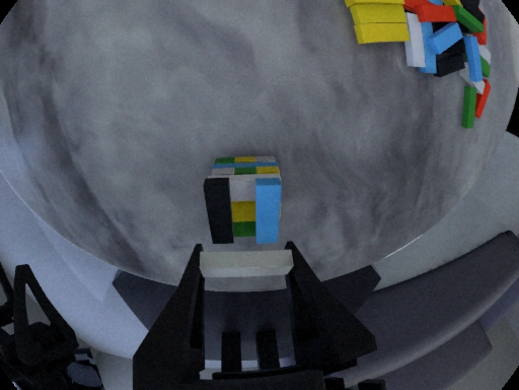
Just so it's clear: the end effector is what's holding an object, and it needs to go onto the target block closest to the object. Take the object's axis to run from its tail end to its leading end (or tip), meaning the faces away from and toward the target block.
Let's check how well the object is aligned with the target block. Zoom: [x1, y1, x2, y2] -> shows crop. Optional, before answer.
[200, 180, 330, 310]
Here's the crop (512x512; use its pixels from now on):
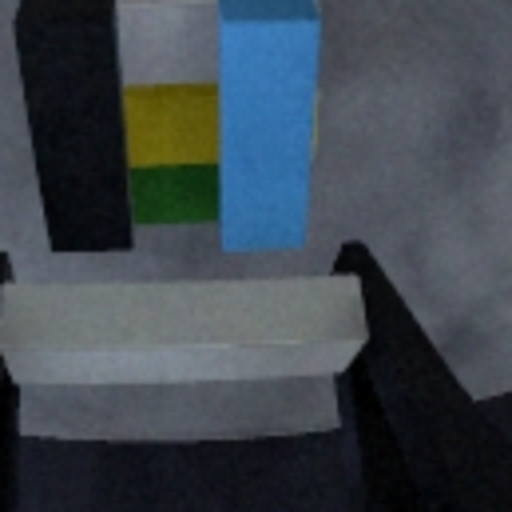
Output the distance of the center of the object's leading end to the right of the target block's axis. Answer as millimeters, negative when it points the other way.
0.3
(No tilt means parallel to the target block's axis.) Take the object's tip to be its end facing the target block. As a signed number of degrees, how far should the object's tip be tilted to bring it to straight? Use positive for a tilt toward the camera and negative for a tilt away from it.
-20°
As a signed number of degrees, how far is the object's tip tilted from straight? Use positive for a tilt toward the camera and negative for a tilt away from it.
+20°
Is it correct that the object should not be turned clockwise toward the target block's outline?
Yes
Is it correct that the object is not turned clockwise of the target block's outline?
No
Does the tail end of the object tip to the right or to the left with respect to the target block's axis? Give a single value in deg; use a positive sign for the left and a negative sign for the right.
-1
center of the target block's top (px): (172, 132)
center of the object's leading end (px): (180, 301)
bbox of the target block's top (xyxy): [123, 93, 219, 168]
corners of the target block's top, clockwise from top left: (123, 96), (219, 93), (219, 165), (129, 168)
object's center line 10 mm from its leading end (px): (183, 365)
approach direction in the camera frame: [-0.08, -0.53, 0.85]
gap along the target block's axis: 42.3 mm
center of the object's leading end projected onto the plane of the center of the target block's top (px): (174, 131)
